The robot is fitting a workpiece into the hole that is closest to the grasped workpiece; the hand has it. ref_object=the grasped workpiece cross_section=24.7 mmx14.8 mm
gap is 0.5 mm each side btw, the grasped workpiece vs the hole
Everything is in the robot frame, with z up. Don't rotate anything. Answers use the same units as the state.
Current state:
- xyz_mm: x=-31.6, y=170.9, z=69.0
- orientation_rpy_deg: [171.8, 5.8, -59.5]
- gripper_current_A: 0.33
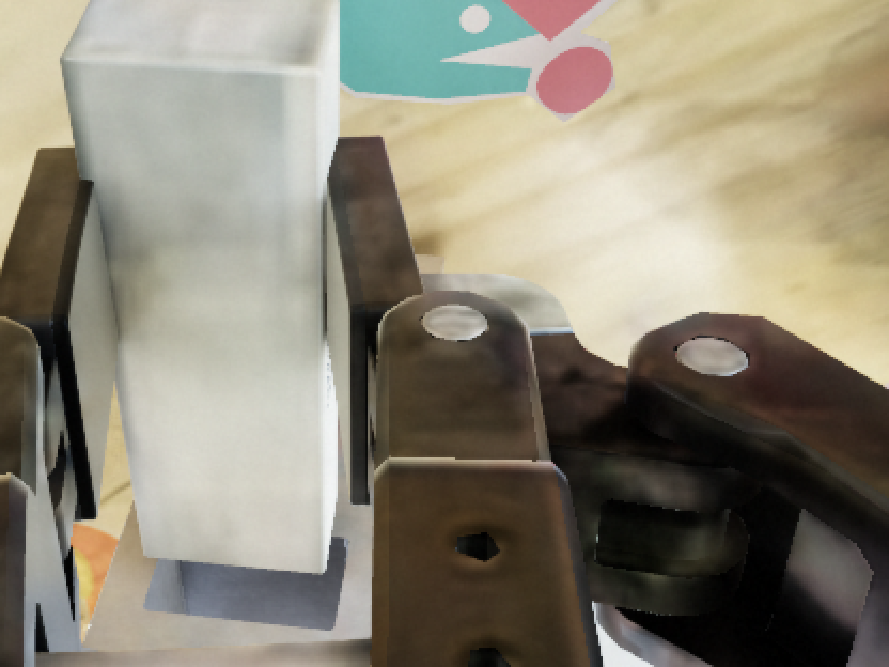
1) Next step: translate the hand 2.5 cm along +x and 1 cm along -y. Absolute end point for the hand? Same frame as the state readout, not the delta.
x=-6.6, y=160.9, z=69.0
